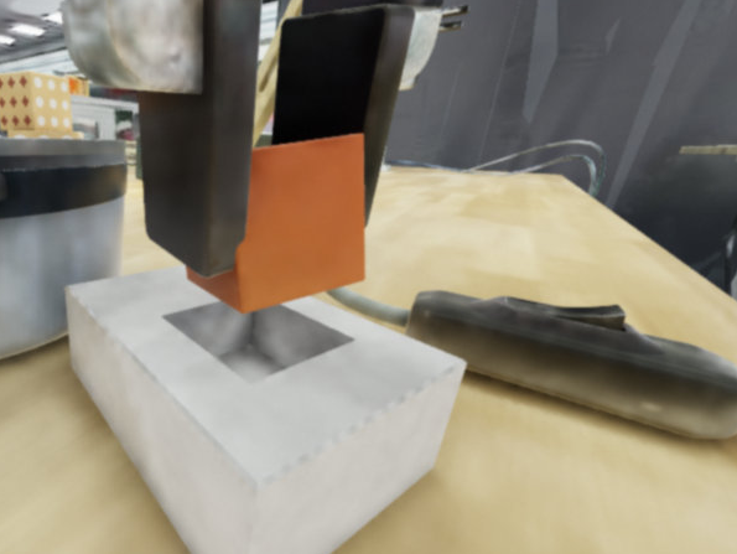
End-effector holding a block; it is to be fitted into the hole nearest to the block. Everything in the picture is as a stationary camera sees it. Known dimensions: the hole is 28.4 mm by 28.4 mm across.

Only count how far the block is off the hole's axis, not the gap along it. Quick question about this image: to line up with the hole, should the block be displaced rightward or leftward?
It should be displaced leftward.

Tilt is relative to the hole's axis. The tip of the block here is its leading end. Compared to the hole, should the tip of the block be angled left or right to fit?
Left.

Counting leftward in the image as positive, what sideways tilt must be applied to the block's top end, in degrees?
-10°

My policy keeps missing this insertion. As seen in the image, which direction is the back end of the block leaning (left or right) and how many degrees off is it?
Left, 10 degrees

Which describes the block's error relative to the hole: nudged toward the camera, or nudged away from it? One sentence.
It's nudged away from the camera.

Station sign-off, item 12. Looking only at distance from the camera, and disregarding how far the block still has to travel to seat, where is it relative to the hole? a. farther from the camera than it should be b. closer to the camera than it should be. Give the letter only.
a

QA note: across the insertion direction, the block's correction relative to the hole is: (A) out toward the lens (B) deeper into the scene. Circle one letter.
A
